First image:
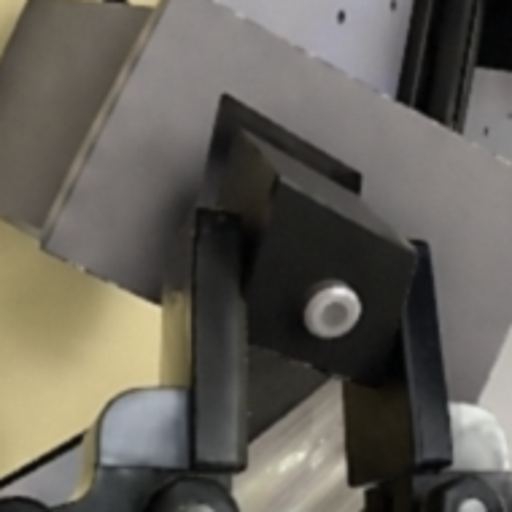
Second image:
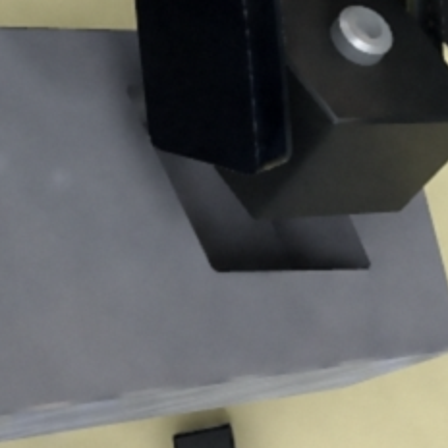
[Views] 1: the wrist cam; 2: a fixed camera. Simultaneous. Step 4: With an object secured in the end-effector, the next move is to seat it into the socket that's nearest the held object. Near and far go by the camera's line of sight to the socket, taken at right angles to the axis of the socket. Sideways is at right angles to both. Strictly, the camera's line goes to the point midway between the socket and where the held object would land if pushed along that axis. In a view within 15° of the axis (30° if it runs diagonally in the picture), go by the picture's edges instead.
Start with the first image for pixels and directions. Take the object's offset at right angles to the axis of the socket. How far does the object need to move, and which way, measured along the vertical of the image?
2.0 mm toward the top
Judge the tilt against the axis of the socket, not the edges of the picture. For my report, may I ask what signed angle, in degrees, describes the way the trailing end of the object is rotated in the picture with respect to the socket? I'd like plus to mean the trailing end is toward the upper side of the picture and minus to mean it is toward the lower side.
-15°
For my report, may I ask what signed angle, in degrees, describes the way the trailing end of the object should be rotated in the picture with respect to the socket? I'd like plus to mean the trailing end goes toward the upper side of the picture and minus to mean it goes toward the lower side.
+15°
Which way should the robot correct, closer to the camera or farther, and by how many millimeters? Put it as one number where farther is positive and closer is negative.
+0.8 mm
